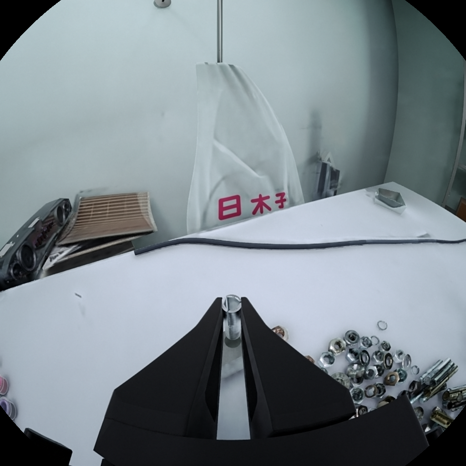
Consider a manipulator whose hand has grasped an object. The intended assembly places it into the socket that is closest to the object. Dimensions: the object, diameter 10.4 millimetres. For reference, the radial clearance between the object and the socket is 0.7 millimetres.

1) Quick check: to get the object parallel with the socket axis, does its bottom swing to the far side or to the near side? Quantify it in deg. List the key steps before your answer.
If it were straight, the object would be seen about 28° from end-on
It's seen about 19° from end-on
Its upper end leans 28 - 19 = 9° to the near side, so its bottom points to the far side
=> 9° to the near side
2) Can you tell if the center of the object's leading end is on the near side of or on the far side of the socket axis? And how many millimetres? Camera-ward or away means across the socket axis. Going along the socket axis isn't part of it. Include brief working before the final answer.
Bottom at [232, 332], socket at [232, 340]
Gap along the axis ≈ 7.5 mm
Pushed straight in, it lands at [233, 337]
Its miss has a component of 3.1 px to the far side
Scale that way ≈ 1.19 px/mm
Offset = 3.1 / 1.19 = 2.6 mm
=> 2.6 mm to the far side
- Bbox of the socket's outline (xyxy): [224, 333, 240, 347]
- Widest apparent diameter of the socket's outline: 17 px
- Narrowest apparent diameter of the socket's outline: 14 px
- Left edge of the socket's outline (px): [224, 340]
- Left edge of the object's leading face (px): [225, 333]
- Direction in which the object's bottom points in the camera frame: [0.02, 0.74, 0.68]
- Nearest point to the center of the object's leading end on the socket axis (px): [232, 336]
